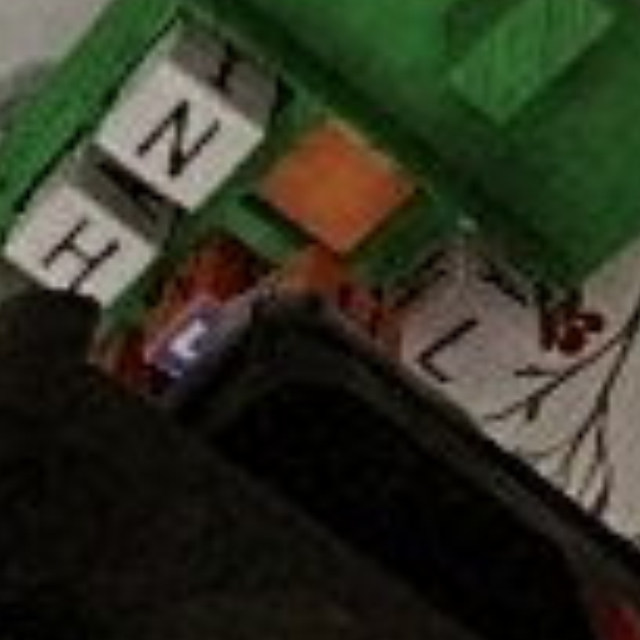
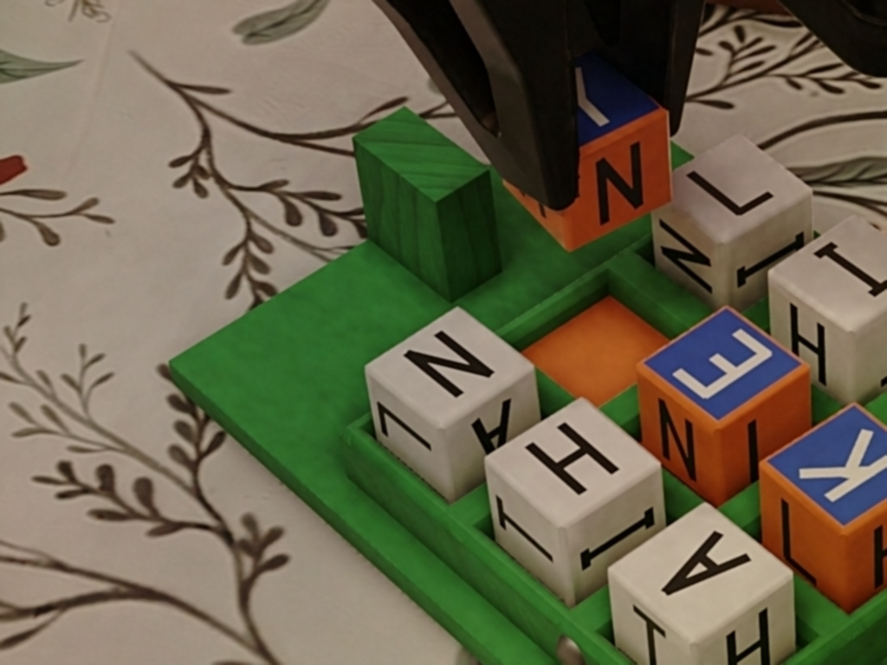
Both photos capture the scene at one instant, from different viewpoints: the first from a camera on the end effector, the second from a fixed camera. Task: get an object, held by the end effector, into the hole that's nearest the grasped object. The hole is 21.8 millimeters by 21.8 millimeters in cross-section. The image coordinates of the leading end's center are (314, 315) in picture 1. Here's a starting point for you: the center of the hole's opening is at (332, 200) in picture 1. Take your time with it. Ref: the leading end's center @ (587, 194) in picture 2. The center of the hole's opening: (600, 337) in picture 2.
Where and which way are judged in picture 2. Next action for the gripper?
Twist the object 7° counterclockwise, as seen from its rear end. Then guide it straight in.

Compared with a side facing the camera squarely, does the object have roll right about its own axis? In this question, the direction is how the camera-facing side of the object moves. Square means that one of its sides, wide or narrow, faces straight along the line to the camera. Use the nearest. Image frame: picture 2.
Yes
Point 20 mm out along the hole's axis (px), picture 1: (322, 267)
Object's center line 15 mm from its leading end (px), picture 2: (582, 124)
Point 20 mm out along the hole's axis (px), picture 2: (591, 248)
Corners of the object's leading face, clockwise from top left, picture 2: (500, 185), (605, 134), (676, 203), (568, 257)
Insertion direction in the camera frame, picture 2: [0.11, 0.71, 0.69]
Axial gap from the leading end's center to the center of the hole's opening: 3.18 cm
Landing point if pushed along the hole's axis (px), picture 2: (601, 337)
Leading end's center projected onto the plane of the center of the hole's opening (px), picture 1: (332, 201)
